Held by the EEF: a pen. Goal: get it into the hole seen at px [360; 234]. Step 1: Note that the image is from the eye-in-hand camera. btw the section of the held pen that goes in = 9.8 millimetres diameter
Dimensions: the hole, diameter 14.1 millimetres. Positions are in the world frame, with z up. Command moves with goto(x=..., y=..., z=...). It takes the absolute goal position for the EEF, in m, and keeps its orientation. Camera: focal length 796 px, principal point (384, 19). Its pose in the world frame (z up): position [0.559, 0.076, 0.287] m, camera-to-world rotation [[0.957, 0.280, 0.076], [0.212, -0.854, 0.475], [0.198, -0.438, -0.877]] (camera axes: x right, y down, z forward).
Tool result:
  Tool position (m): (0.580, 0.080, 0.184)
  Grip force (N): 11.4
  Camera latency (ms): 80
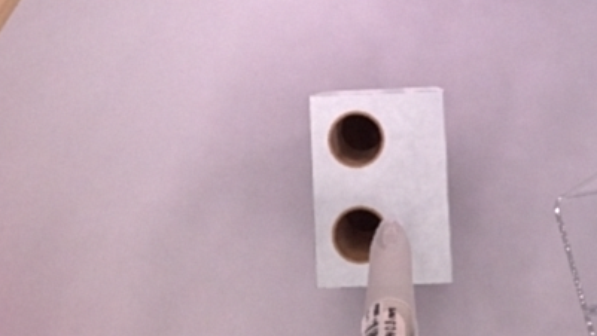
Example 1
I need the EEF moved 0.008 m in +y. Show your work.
Now at (0.580, 0.080, 0.184)
Move by (0.000, 0.008, 0.000)
x: 0.580 + 0.000 = 0.580
y: 0.080 + 0.008 = 0.088
z: 0.184 + 0.000 = 0.184
Answer: goto(x=0.580, y=0.088, z=0.184)

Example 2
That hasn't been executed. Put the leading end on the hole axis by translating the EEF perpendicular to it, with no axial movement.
goto(x=0.573, y=0.073, z=0.180)
